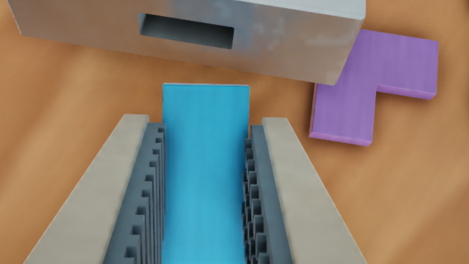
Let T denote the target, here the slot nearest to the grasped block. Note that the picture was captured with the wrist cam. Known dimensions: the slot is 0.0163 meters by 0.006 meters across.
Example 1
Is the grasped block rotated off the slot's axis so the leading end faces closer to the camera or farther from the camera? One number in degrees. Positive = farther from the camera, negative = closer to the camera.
-36

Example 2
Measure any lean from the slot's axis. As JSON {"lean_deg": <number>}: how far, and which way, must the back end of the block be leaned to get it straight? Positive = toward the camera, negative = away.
{"lean_deg": 36}

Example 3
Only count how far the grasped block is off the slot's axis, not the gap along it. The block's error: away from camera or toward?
Away from the camera.

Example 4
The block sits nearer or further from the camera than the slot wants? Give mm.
Further, 5.4 mm.

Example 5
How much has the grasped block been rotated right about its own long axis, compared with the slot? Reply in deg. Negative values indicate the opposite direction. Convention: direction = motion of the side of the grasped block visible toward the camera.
2

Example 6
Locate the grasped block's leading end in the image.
(206, 84)

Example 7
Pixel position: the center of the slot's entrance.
(185, 31)

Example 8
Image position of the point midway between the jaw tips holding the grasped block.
(204, 177)

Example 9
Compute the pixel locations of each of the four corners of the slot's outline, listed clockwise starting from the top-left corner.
(137, 12), (234, 27), (231, 49), (139, 34)

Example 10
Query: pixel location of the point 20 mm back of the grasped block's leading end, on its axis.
(204, 196)

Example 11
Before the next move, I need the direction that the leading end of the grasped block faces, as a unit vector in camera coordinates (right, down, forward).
[0.02, -0.99, -0.12]

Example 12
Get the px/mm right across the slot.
5.9

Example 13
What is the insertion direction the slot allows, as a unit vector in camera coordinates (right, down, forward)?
[0.15, -0.85, 0.50]

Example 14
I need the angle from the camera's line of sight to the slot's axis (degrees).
52

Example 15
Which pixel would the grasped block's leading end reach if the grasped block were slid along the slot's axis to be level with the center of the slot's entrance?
(211, 56)

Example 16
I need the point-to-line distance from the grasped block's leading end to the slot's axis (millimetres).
7.7
